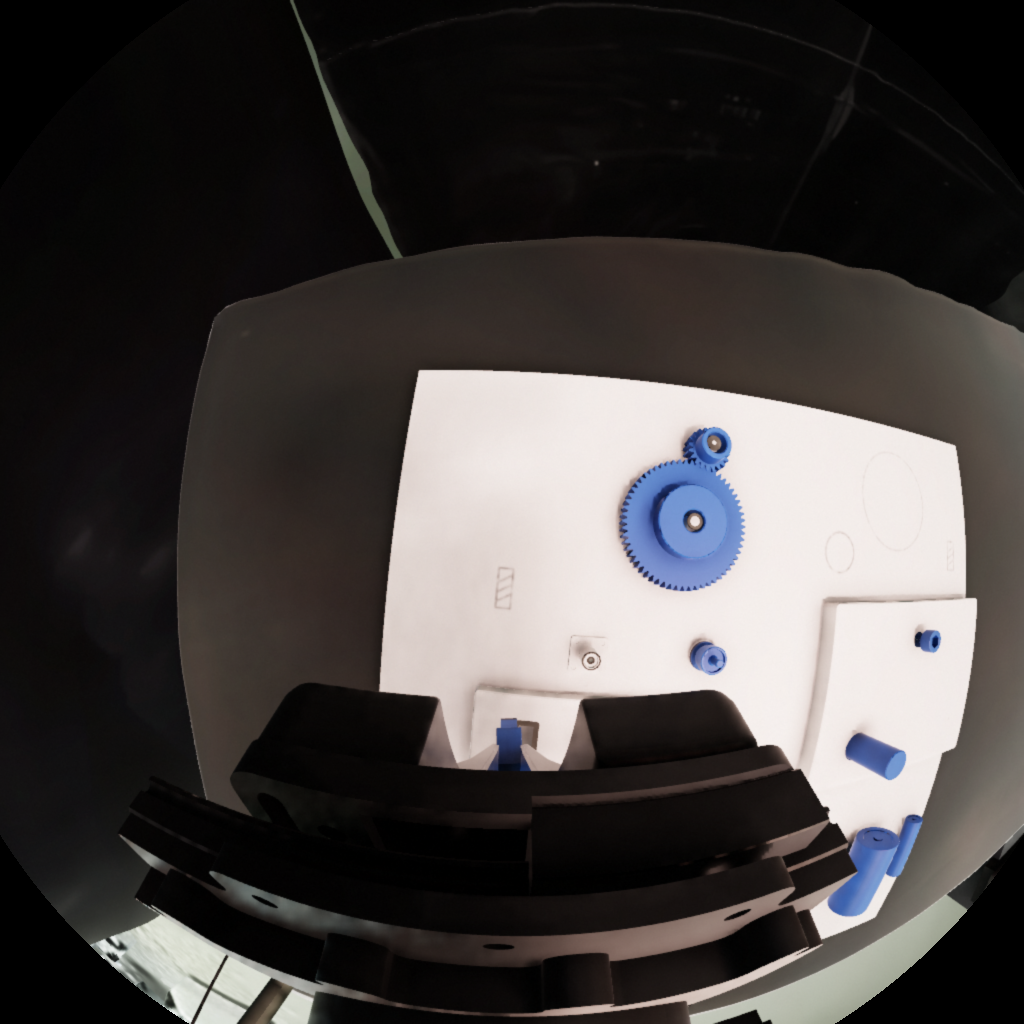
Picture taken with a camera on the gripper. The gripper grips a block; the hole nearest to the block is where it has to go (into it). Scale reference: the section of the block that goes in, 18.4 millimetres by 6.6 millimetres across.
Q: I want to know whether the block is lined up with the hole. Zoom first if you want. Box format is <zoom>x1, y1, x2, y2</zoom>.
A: <zoom>450, 640, 600, 790</zoom>
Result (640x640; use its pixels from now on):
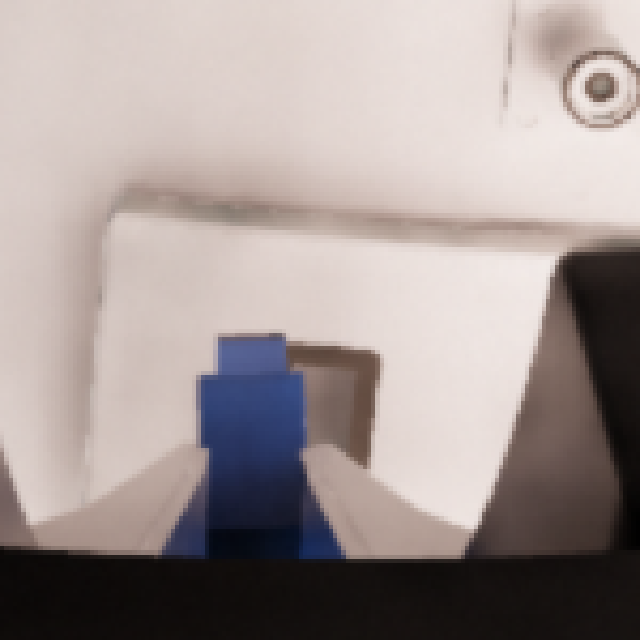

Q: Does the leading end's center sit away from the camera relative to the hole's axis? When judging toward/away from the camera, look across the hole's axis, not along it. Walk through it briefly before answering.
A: Leading end at [254, 412], hole at [314, 445]
Gap along the axis ≈ 21.0 mm
Pushed straight in, it lands at [272, 344]
Its miss has a component of 92.0 px toward the camera
Scale that way ≈ 8.24 px/mm
Offset = 92.0 / 8.24 = 11.2 mm
Answer: No

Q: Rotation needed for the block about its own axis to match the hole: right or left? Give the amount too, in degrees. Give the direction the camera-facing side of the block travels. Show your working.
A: Across its leading end, its midline runs from [220, 412] to [288, 410]
Matched to the hole, that would run from [220, 409] to [288, 414]
So it's rolled about 7° left
Answer: Right, 7°

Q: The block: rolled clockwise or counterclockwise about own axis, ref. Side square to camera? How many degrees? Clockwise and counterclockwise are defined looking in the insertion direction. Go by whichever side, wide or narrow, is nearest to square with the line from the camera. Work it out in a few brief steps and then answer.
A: Across its leading end, its midline runs from [220, 412] to [288, 410]
Square to the camera, that would run from [220, 411] to [288, 411]
So it's rolled about 2° counterclockwise
Answer: Counterclockwise, 2°

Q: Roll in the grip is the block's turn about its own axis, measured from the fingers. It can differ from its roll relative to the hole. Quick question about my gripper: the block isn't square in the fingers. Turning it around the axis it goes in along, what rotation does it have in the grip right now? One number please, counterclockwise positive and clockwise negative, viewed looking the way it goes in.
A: 3°

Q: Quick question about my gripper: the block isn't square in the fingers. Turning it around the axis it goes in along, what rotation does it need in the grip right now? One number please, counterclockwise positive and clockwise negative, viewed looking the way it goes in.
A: -3°

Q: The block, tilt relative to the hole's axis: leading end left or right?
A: Left

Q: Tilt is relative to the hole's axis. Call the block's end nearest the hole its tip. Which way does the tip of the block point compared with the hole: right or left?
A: Left

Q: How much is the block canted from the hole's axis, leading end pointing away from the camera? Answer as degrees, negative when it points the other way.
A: -11

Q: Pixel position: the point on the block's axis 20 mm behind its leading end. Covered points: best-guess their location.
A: [254, 530]

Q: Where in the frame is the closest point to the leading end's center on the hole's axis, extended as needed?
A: [301, 522]

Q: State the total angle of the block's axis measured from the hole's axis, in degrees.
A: 13°
